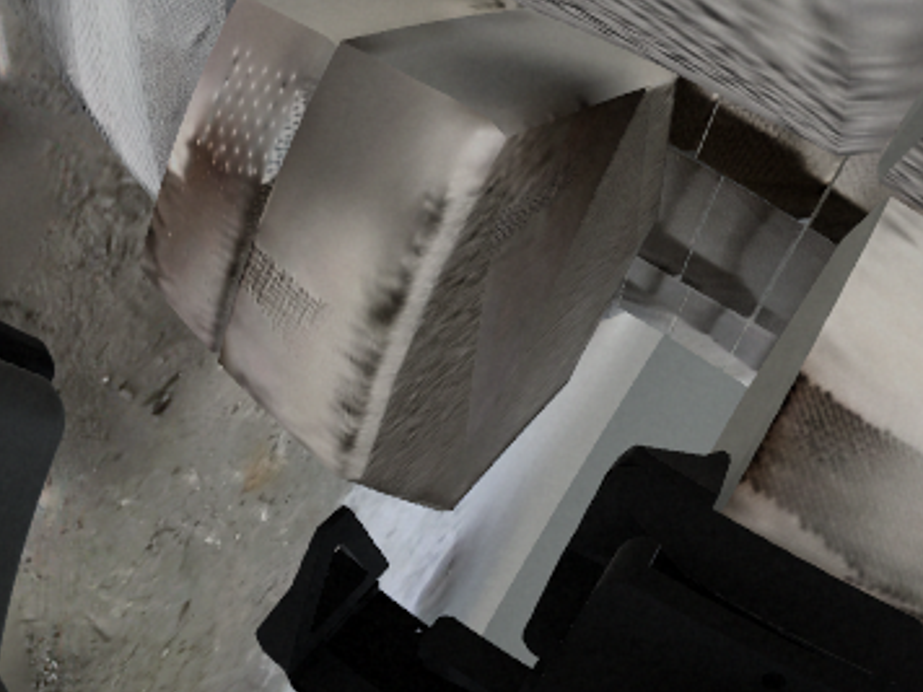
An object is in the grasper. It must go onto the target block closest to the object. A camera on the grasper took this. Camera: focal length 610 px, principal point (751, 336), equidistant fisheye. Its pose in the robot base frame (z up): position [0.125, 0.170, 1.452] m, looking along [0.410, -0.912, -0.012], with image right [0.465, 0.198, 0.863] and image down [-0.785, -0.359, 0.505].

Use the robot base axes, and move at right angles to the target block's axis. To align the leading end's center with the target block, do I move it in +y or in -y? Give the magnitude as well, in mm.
Hard to tell from this view: somewhere between 7.0 mm +y and 18.0 mm +y. A closer look or another angle would help.
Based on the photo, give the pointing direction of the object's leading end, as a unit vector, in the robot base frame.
[0.01, 0.02, -1.00]
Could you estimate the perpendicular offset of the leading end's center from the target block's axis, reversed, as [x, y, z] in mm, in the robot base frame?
[-5.6, 13.5, 0.0]
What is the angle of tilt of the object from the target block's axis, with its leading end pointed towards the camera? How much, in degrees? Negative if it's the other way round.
0.8
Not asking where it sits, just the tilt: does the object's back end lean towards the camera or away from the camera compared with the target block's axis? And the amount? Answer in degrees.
Away, 0.8 deg
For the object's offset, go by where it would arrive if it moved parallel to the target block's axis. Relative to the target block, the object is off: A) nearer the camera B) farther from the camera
B
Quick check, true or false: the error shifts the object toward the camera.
False
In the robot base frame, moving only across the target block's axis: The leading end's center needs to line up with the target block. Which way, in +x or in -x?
-x
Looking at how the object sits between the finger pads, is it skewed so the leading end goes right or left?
Left
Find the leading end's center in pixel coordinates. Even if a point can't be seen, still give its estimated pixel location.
(739, 420)
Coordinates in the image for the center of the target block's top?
(546, 307)
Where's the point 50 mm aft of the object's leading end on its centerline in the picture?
(839, 478)
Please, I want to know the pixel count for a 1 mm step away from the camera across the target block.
0.8
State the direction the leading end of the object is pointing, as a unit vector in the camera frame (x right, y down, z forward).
[-0.86, -0.52, 0.00]
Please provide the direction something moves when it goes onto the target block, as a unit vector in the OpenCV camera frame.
[-0.86, -0.51, 0.01]
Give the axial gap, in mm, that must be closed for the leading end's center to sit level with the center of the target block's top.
92.3 mm
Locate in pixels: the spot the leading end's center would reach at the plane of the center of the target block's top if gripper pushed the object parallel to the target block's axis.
(557, 310)
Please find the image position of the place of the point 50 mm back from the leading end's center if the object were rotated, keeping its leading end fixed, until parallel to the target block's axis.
(840, 477)
